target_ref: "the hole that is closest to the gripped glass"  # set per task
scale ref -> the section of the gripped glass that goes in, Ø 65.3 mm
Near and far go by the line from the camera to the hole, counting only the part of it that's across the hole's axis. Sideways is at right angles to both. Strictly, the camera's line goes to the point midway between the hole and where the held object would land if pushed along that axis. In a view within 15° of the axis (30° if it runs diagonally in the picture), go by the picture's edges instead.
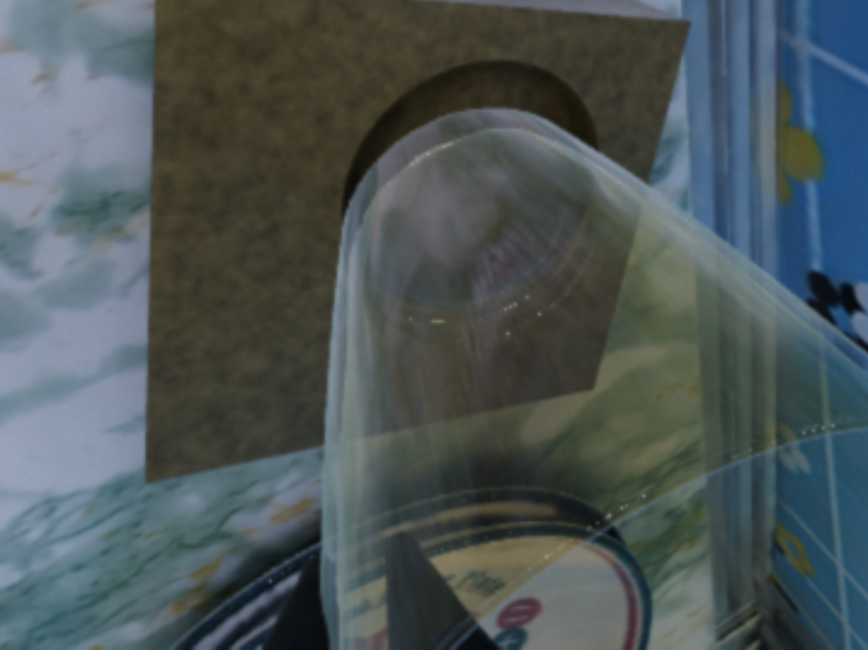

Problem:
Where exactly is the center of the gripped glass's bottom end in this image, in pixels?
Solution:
[472, 221]
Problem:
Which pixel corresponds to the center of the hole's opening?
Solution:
[480, 190]
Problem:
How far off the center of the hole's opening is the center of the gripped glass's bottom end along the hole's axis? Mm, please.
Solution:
4 mm
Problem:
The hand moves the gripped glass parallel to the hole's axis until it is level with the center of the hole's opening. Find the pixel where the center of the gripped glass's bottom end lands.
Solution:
[466, 212]
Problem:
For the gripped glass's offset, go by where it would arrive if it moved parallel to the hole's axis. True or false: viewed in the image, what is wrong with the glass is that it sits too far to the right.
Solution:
False
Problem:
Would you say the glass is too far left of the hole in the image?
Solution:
Yes
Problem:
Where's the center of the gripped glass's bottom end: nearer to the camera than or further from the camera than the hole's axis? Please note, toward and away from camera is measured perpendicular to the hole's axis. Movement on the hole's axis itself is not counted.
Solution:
Further
